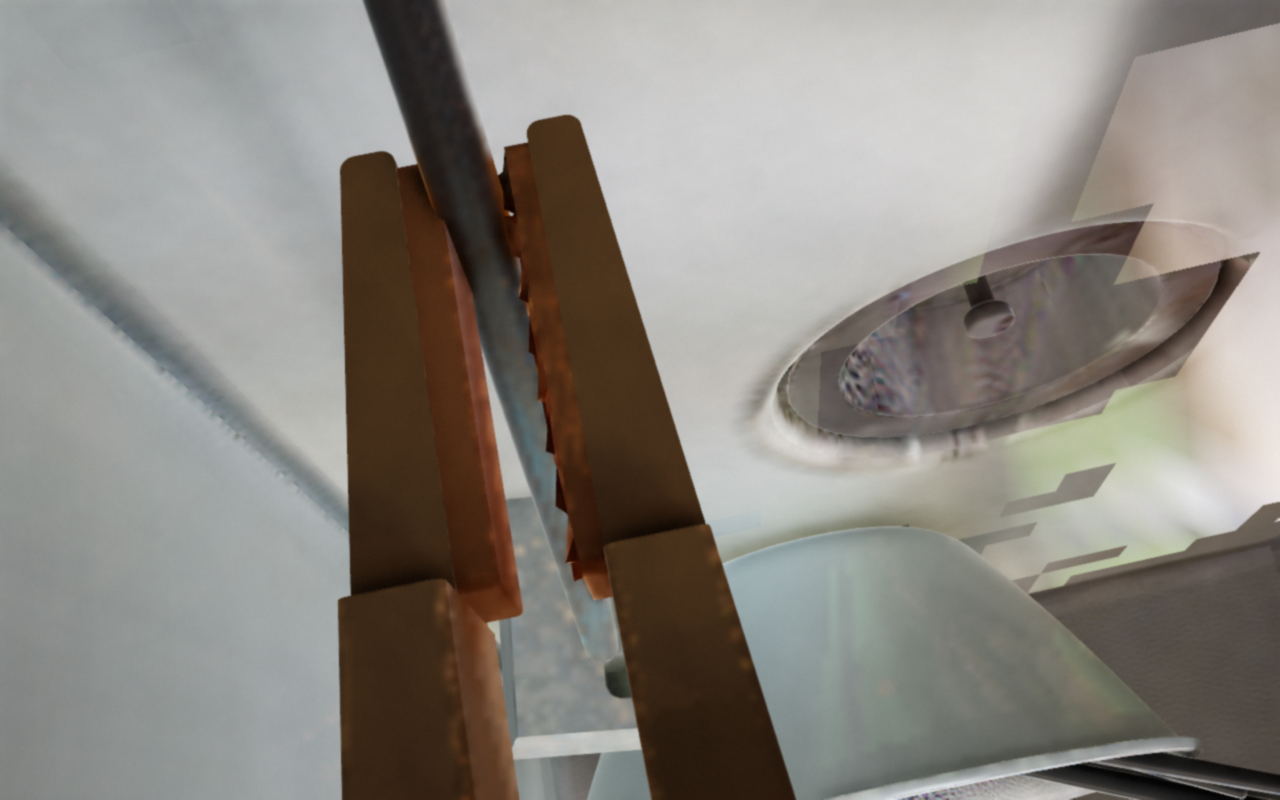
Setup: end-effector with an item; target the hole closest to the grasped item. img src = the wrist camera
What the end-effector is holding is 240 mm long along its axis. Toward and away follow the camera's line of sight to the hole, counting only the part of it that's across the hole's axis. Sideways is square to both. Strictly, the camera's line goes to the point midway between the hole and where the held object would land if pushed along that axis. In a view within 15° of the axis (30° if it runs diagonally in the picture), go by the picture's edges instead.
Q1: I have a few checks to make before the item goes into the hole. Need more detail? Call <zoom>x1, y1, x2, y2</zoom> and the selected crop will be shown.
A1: <zoom>480, 560, 680, 760</zoom>
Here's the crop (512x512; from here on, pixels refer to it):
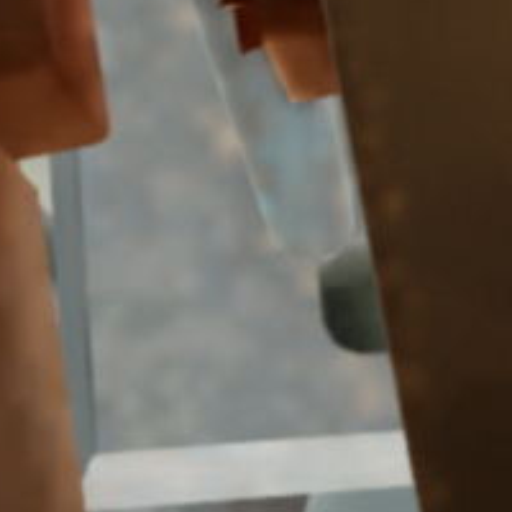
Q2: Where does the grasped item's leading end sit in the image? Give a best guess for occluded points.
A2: [311, 211]
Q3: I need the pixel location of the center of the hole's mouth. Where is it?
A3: [374, 293]
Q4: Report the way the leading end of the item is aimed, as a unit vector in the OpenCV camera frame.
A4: [0.03, 0.37, 0.93]
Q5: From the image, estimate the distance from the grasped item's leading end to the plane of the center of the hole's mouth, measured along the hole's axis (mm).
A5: 22.2 mm
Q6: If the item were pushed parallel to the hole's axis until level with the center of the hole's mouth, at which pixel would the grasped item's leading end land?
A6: [276, 276]
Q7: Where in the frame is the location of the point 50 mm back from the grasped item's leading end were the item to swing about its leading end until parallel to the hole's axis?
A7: [409, 24]
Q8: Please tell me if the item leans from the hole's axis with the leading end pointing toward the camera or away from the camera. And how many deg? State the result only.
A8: away, 10 degrees
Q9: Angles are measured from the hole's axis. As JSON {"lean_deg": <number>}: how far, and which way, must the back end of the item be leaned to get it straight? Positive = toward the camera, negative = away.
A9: {"lean_deg": -10}
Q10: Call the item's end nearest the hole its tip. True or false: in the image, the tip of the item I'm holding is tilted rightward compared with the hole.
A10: True
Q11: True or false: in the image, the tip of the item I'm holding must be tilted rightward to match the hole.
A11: False
